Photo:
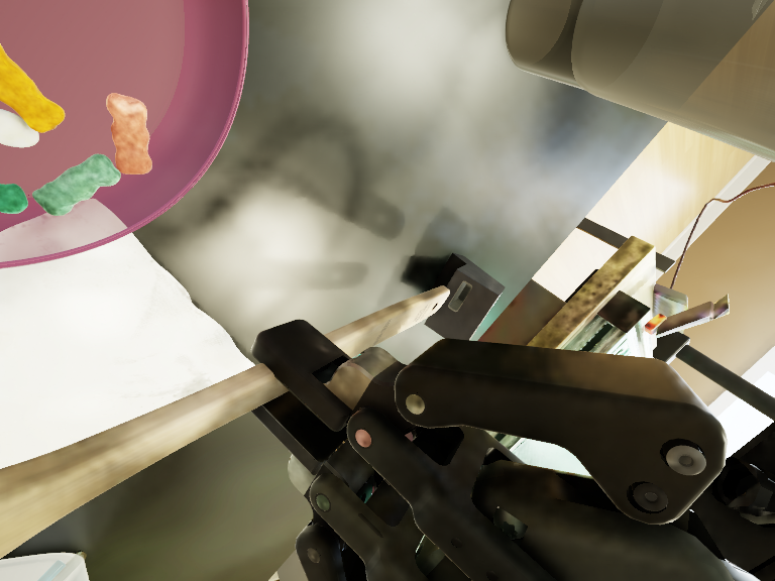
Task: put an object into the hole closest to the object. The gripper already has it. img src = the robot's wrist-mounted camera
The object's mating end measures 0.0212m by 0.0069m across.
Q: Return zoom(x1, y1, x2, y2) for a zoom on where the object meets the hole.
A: zoom(380, 250, 490, 360)
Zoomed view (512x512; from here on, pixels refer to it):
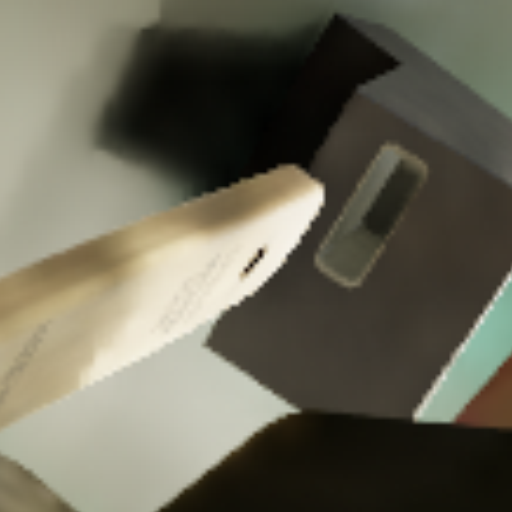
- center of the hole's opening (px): (370, 217)
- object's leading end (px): (285, 220)
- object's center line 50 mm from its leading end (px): (145, 291)
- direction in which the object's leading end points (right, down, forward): [0.47, -0.16, 0.87]
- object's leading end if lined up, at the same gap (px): (338, 243)
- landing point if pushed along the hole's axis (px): (321, 196)

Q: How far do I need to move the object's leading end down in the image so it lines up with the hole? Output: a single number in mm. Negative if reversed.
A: 2.6

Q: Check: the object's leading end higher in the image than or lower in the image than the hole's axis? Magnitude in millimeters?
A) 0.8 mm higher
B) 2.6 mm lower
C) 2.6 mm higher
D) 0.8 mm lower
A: C

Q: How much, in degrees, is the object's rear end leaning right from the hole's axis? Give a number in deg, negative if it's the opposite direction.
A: -4

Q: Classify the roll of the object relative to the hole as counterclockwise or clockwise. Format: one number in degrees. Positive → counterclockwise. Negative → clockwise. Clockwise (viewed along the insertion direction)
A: -3
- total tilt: 4 deg
